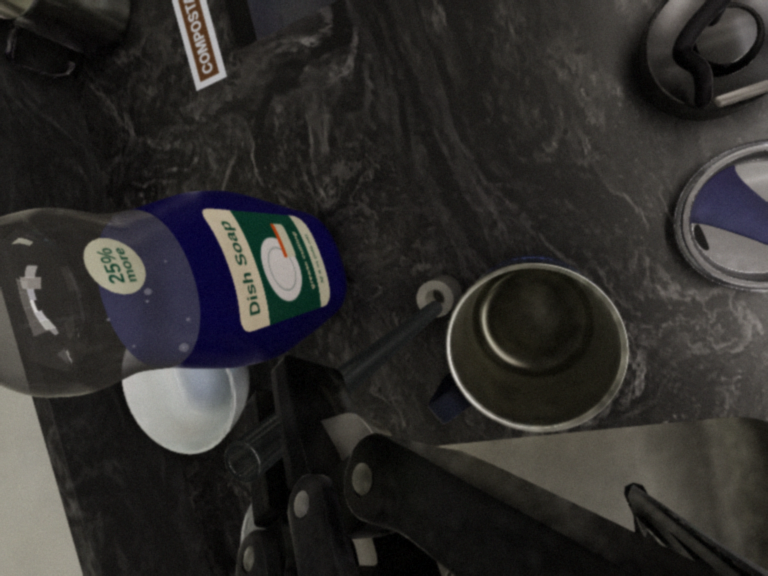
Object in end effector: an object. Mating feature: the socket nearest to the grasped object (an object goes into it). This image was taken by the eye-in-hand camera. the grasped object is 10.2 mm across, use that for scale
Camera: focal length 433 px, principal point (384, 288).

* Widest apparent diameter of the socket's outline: 19 px
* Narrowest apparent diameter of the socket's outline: 19 px
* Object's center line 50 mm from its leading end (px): (417, 322)
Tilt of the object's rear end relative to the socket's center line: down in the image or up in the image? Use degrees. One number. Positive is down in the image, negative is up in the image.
1
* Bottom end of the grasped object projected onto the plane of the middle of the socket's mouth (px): (435, 307)
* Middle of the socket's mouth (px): (434, 298)
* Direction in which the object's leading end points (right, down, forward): [0.32, -0.13, 0.94]
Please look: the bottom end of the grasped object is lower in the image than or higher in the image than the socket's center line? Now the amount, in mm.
Lower, 6.0 mm
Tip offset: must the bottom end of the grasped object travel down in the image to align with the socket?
No
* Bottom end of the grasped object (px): (435, 308)
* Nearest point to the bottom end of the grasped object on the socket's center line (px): (434, 299)
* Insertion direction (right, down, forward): [0.31, -0.12, 0.94]
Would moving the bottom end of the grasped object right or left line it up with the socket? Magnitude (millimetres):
Left, 0.9 mm
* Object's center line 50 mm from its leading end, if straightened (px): (417, 321)
